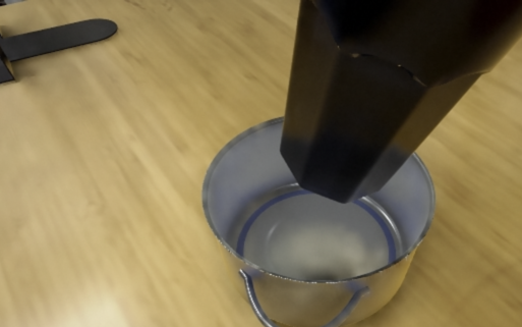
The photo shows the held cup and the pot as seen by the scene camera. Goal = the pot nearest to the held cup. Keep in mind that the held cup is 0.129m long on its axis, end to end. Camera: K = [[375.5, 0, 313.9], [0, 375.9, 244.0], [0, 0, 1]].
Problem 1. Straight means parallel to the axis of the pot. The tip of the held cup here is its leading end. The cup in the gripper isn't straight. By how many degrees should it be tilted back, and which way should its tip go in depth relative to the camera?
9°, tip toward the camera
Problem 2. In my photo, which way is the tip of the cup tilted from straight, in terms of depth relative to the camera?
Away from the camera
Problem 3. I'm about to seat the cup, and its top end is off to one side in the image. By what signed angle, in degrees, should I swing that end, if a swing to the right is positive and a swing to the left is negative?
-13°
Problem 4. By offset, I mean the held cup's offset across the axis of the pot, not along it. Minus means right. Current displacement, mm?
-7.1 mm
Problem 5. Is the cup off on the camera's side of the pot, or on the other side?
the other side
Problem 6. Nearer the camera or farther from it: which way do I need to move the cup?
Nearer the camera.
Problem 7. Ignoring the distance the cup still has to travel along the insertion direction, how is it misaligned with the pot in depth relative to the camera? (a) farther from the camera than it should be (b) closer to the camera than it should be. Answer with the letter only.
a
